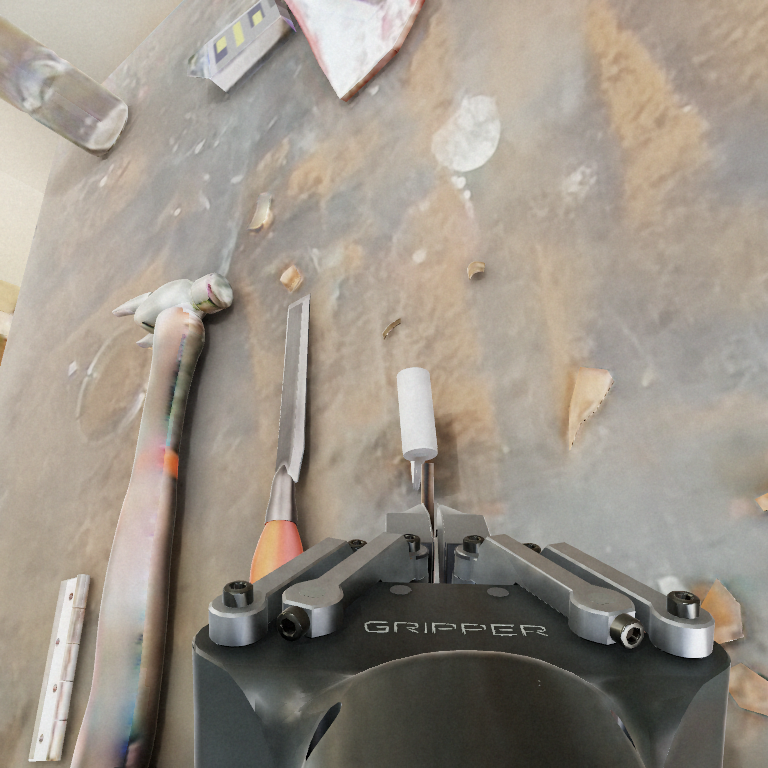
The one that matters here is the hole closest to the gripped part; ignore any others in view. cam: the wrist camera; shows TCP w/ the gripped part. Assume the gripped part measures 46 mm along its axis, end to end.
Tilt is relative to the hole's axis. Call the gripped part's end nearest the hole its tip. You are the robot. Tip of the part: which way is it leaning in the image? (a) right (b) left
a
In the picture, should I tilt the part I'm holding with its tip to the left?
Yes
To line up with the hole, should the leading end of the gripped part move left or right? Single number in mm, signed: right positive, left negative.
-2.2
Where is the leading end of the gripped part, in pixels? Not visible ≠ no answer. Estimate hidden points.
(427,463)
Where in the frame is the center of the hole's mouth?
(420,454)
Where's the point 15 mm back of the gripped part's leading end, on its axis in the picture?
(428,504)
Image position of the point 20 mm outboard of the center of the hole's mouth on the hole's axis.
(425,508)
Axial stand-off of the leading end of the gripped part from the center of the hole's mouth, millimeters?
3.5 mm
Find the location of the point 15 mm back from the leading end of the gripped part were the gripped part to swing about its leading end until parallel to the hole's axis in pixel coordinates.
(431,504)
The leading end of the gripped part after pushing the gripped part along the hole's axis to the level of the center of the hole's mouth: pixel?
(426,454)
